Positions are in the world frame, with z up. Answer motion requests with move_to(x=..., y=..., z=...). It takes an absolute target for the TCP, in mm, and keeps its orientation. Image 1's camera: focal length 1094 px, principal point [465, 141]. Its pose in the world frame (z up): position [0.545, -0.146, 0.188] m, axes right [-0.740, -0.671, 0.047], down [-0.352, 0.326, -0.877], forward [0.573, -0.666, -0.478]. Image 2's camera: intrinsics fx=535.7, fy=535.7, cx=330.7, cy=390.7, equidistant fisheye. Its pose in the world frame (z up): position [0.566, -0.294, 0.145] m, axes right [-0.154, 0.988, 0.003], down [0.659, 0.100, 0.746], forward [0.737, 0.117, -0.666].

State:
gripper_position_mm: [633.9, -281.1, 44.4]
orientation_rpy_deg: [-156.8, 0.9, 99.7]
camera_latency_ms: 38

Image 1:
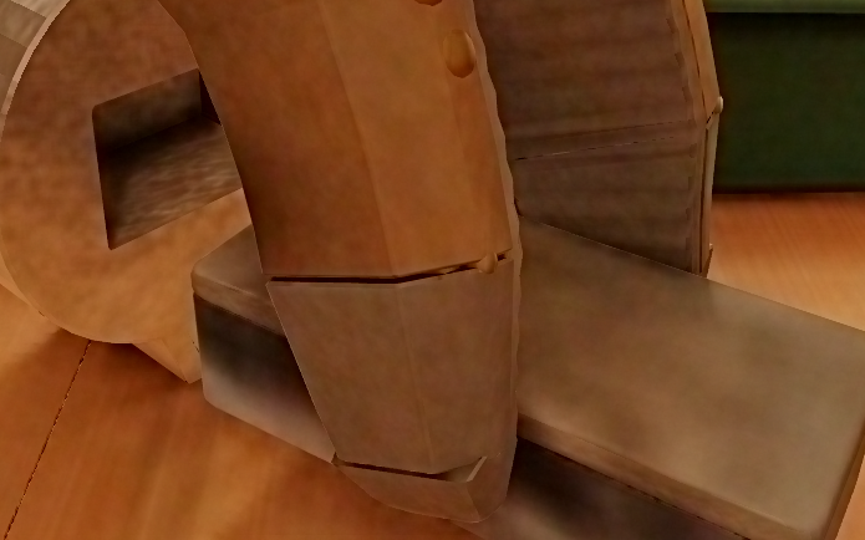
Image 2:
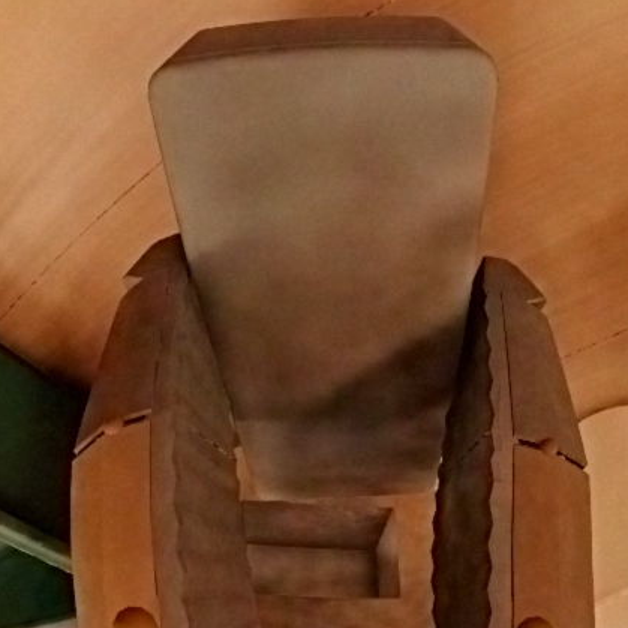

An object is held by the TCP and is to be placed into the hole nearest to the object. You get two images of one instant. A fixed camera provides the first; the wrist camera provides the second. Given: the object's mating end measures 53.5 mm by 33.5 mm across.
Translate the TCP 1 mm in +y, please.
move_to(x=633.9, y=-280.1, z=44.4)
